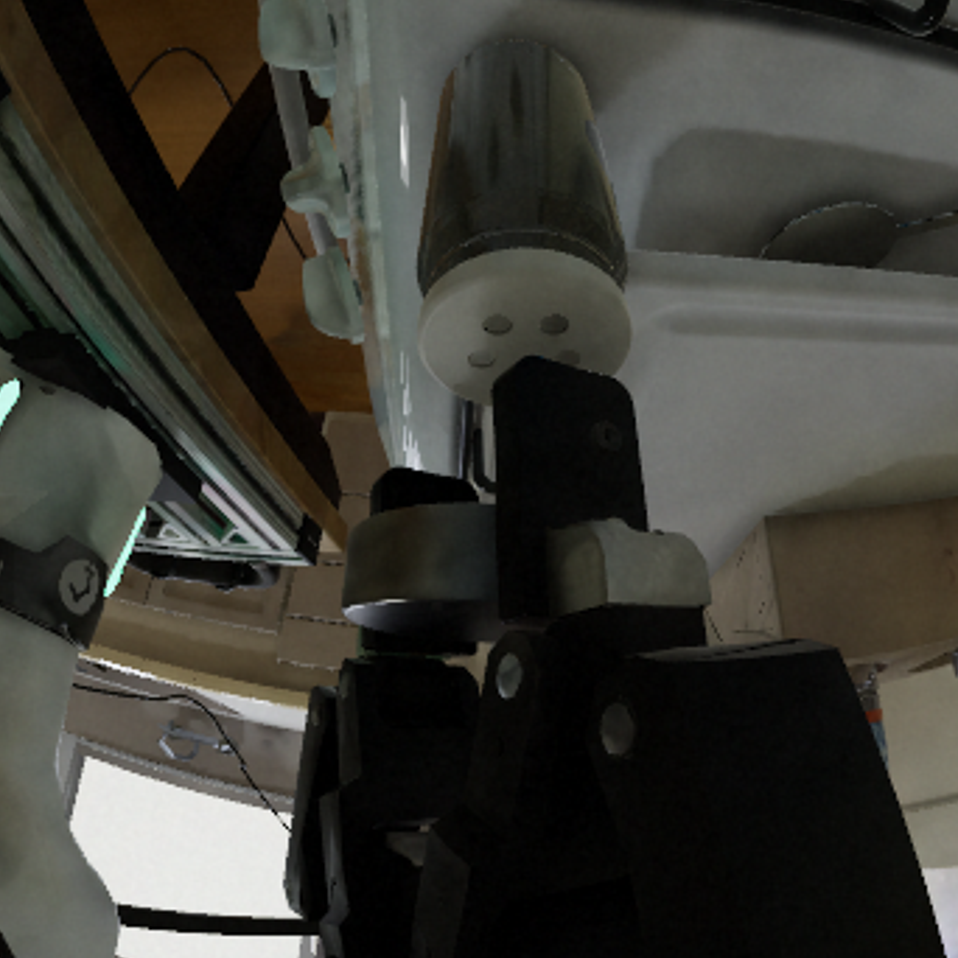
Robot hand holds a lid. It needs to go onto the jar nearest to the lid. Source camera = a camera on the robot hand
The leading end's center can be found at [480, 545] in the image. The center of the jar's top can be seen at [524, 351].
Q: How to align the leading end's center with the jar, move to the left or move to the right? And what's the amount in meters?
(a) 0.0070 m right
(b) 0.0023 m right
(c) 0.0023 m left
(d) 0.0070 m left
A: a

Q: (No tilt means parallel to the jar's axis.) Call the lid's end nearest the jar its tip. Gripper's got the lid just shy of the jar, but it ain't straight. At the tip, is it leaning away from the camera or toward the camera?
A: Toward

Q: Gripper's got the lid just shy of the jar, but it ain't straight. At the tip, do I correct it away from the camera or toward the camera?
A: Away

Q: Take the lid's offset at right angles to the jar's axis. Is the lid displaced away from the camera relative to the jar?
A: Yes

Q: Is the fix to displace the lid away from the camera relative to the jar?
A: No
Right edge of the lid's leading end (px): [610, 543]
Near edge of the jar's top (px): [527, 270]
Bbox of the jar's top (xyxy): [416, 271, 633, 412]
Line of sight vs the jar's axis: 50°
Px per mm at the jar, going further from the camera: 3.6
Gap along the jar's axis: 0.0321 m
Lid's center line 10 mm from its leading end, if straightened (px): [477, 600]
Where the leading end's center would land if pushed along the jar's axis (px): [486, 392]
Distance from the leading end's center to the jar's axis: 0.0144 m
